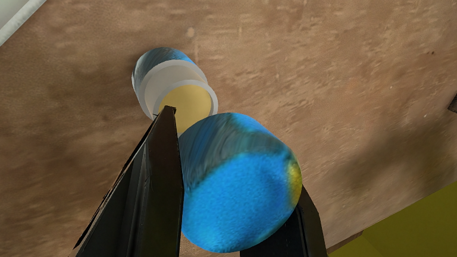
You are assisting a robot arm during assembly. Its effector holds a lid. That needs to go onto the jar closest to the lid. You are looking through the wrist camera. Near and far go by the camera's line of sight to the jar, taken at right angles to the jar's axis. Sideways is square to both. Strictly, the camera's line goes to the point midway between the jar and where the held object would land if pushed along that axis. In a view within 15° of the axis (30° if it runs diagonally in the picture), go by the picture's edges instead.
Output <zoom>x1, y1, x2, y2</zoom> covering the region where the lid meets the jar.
<zoom>50, 17, 290, 257</zoom>
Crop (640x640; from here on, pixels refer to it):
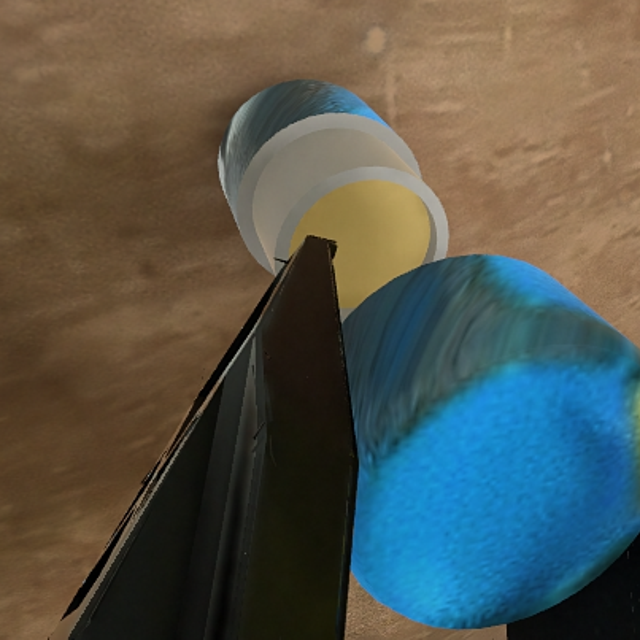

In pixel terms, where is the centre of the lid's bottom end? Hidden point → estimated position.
(456, 390)

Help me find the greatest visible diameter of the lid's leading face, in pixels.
300 px

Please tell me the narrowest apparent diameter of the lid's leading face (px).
237 px

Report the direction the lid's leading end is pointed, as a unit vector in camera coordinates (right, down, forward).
[-0.37, -0.40, 0.84]

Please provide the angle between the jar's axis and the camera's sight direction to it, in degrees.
33°

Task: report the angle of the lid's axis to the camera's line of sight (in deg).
38°

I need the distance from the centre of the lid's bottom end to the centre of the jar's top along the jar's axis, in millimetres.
34.5 mm

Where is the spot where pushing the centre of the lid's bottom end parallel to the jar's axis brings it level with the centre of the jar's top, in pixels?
(362, 251)

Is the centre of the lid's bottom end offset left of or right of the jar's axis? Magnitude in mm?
Left, 0.4 mm

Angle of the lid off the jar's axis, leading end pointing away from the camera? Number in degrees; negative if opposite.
9

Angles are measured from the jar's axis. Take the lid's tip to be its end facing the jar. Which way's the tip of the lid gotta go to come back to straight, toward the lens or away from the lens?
Toward

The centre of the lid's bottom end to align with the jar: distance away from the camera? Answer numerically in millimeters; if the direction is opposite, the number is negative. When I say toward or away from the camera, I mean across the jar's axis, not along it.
0.4
